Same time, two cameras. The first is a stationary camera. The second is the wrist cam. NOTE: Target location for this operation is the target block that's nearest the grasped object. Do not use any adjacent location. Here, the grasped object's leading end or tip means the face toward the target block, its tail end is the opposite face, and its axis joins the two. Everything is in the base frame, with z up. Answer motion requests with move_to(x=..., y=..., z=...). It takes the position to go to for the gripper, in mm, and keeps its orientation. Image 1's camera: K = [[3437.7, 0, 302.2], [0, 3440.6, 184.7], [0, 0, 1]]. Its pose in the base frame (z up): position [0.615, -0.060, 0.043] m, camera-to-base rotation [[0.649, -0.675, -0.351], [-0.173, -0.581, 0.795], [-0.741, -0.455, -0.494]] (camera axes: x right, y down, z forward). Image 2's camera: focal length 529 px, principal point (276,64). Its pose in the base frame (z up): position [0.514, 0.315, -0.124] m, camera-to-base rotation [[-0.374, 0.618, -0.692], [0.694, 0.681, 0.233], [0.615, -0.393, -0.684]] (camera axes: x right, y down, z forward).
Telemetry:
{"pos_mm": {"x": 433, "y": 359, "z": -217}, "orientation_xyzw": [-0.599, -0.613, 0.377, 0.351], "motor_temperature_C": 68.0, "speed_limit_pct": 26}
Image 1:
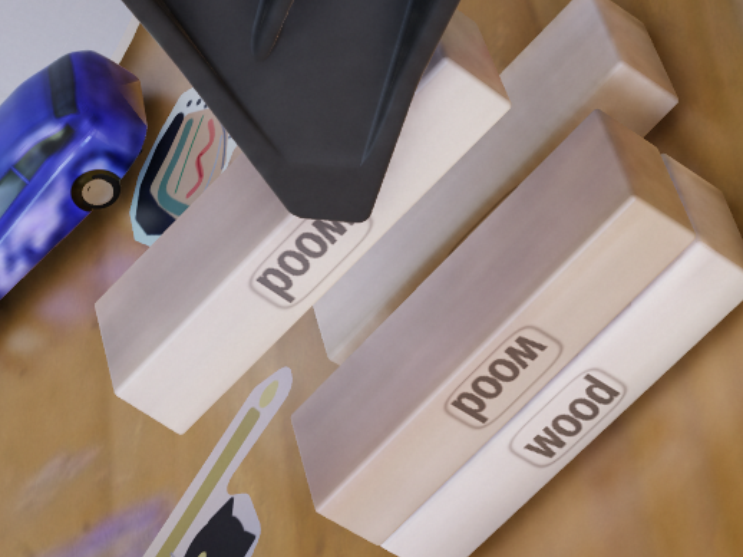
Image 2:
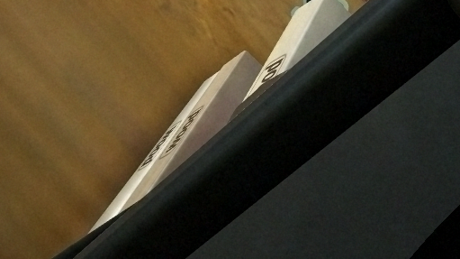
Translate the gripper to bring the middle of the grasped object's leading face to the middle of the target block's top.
move_to(x=433, y=359, z=-244)
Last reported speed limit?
26%
